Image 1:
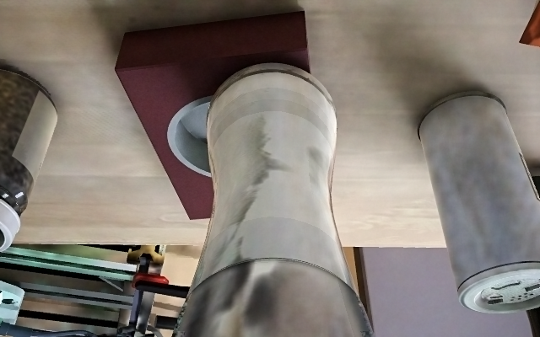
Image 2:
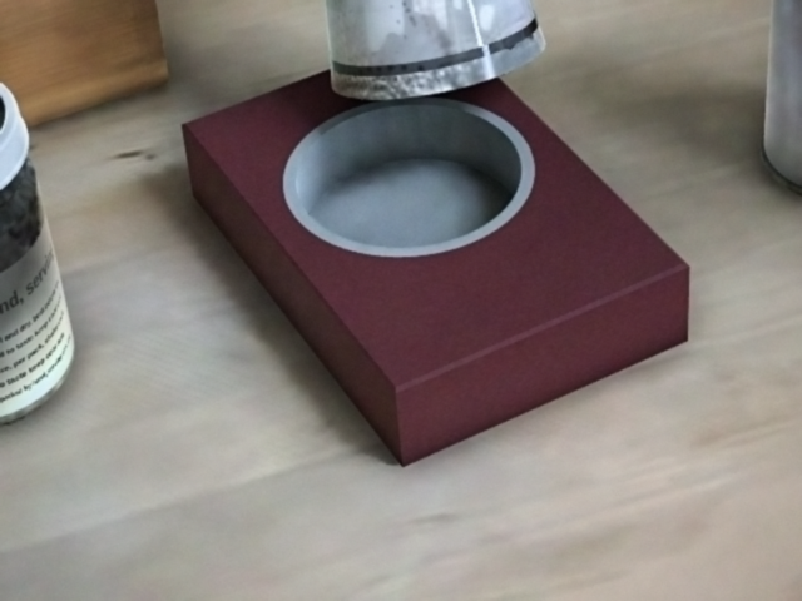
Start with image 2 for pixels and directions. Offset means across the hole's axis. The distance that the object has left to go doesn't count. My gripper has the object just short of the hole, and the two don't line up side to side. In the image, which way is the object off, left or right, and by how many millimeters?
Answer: Right, 10.9 mm
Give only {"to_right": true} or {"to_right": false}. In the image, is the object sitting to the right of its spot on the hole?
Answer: {"to_right": true}
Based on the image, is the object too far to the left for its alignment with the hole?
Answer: No
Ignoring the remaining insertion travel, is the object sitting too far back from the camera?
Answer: Yes.
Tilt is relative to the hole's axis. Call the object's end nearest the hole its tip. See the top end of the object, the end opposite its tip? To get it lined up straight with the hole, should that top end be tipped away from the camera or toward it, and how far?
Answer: Toward the camera, 22 degrees.
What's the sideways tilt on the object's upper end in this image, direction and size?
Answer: Left, 7°
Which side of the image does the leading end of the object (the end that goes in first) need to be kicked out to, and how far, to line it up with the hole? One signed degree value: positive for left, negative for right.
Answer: 7°
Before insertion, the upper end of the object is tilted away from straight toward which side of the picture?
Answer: Left
